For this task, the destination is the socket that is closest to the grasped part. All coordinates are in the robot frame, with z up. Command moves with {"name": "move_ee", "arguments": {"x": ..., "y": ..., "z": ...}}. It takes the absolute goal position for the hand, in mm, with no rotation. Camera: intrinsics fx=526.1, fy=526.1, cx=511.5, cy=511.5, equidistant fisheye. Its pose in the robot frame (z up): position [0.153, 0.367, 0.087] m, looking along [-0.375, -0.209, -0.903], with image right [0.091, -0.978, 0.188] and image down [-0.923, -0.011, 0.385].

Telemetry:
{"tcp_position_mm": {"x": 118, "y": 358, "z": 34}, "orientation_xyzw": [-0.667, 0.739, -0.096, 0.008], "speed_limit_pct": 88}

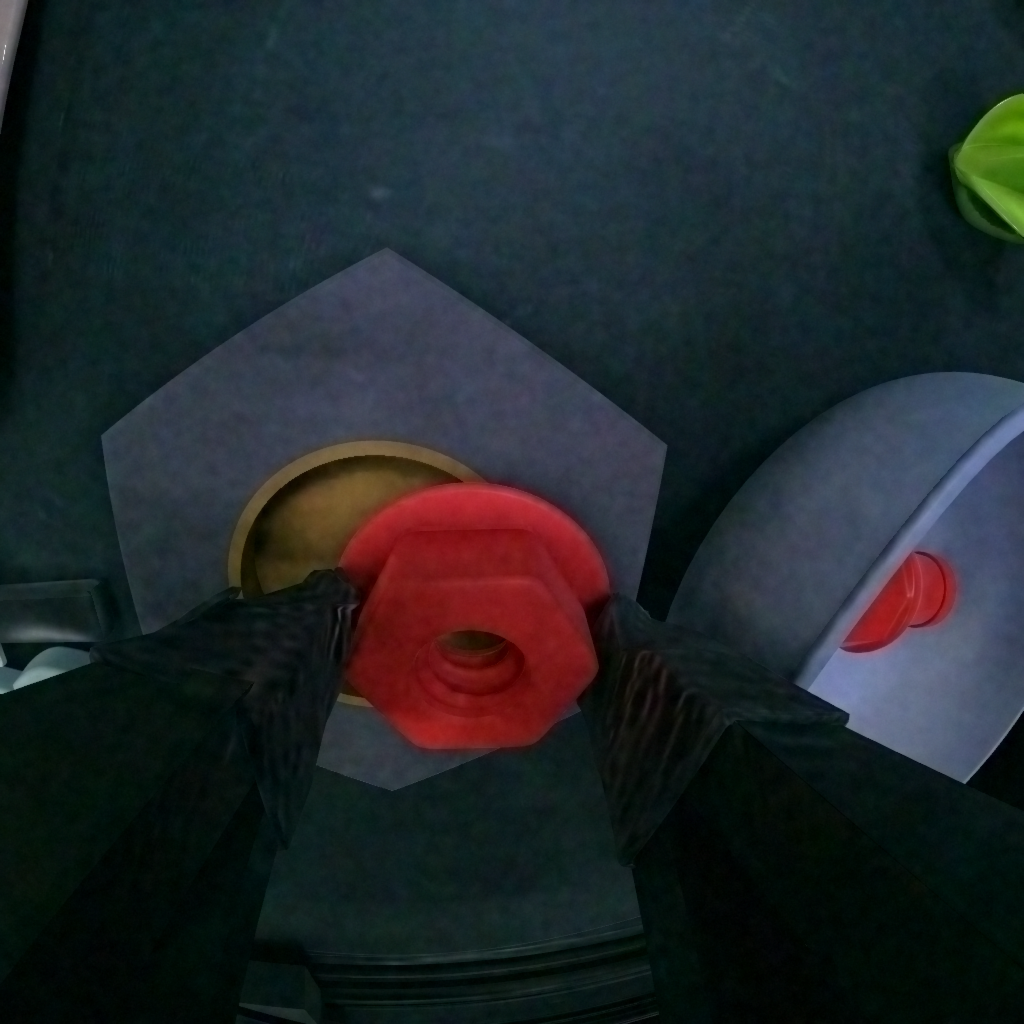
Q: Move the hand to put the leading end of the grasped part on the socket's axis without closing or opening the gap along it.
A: {"name": "move_ee", "arguments": {"x": 117, "y": 370, "z": 34}}
